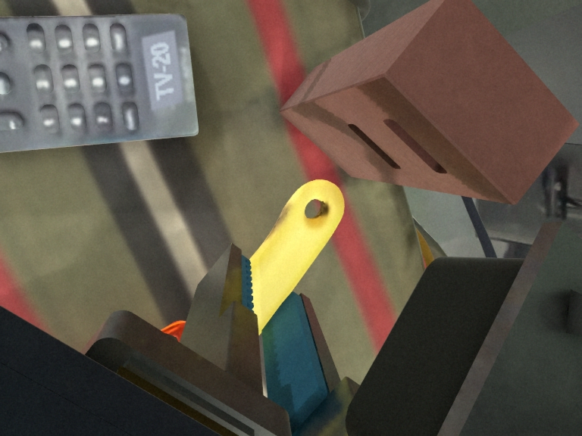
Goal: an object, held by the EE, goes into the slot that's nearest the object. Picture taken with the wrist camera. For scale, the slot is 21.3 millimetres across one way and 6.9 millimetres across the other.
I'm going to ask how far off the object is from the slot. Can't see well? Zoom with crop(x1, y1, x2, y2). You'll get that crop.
crop(210, 80, 460, 330)
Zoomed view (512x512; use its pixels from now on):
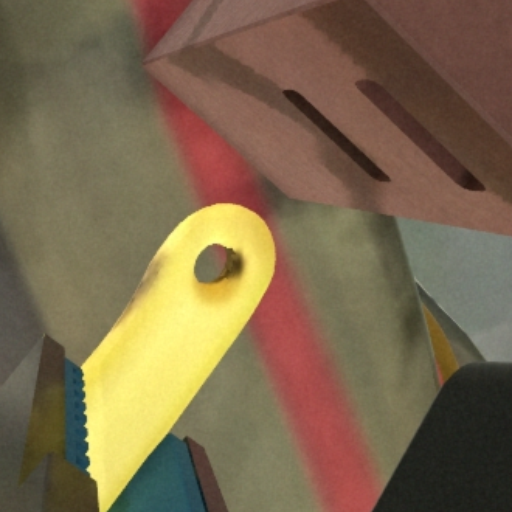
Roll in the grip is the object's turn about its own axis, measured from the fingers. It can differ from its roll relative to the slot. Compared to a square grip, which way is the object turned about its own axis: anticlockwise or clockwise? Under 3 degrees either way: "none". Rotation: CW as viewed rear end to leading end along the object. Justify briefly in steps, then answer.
Across its leading end, its midline runs from (234, 196) to (275, 230)
Square in the fingers, that would run from (230, 195) to (279, 232)
So it's rolled about 17° clockwise
Answer: Clockwise
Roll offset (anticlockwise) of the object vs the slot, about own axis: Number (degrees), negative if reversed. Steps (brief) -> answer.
Across its leading end, its midline runs from (234, 196) to (275, 230)
Matched to the slot, that would run from (230, 195) to (279, 232)
So it's rolled about 16° clockwise
Answer: -16
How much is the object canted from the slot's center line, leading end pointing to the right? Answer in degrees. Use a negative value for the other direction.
-4
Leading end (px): (255, 213)
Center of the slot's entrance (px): (336, 136)
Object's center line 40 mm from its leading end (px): (100, 435)
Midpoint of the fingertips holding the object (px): (91, 436)
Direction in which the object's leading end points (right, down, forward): [0.57, -0.82, 0.03]
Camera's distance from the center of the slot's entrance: 15.2 cm
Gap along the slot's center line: 17.1 mm
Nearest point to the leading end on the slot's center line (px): (266, 224)
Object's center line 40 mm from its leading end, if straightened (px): (85, 424)
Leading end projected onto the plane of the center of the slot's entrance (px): (326, 125)
